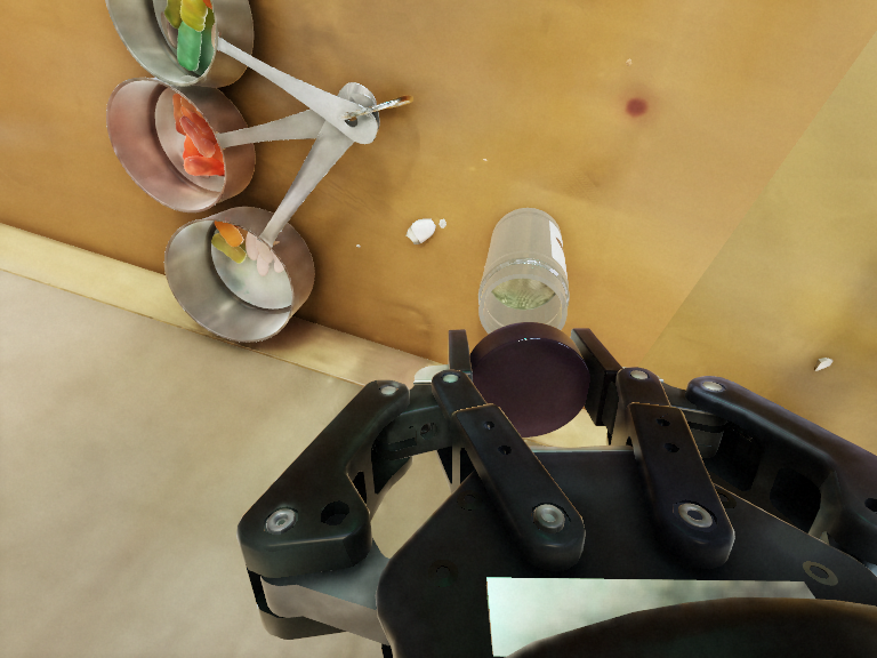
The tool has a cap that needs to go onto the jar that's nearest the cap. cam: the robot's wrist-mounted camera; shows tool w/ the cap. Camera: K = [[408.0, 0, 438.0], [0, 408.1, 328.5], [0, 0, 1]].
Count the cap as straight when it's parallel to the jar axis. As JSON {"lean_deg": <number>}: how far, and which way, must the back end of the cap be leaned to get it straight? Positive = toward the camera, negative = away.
{"lean_deg": -5}
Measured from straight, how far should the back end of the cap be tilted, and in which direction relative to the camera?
5°, away from the camera
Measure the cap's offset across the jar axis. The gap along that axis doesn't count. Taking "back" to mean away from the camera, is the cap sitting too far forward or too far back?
too far back
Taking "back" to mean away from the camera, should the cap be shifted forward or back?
forward
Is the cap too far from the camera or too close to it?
Too far from the camera, by 5.5 mm.
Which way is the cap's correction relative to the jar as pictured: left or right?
Left
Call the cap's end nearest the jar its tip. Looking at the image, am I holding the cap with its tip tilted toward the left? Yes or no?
Yes
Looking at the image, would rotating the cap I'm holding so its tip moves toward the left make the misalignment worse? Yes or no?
Yes
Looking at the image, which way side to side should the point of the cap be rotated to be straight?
Right
